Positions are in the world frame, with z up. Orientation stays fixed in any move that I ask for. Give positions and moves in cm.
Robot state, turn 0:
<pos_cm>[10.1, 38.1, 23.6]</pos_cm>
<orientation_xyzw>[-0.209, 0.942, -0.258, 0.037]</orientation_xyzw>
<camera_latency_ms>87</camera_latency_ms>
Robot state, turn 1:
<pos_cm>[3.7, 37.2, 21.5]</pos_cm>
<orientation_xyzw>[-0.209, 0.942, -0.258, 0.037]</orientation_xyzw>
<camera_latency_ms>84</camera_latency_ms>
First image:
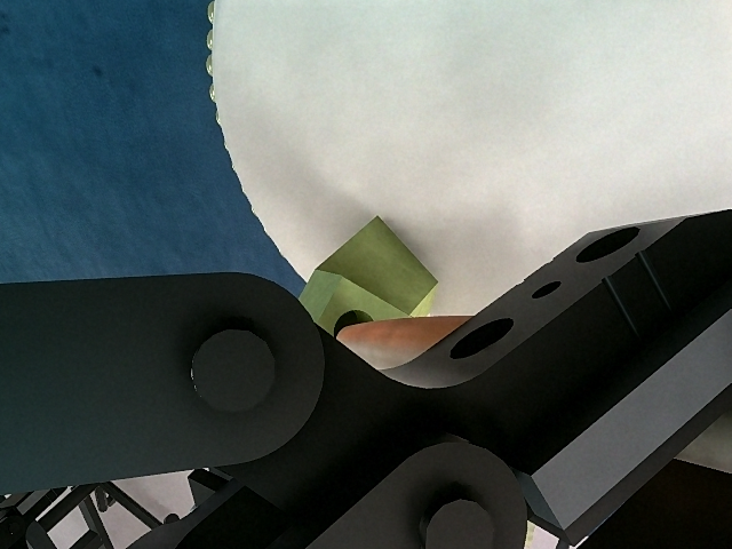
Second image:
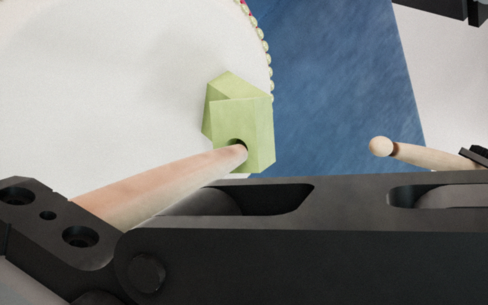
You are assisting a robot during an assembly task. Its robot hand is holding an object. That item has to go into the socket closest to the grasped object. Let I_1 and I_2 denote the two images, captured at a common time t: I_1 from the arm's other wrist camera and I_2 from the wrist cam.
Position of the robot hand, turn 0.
[10.1, 38.1, 23.6]
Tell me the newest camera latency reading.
84 ms
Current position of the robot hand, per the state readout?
[3.7, 37.2, 21.5]
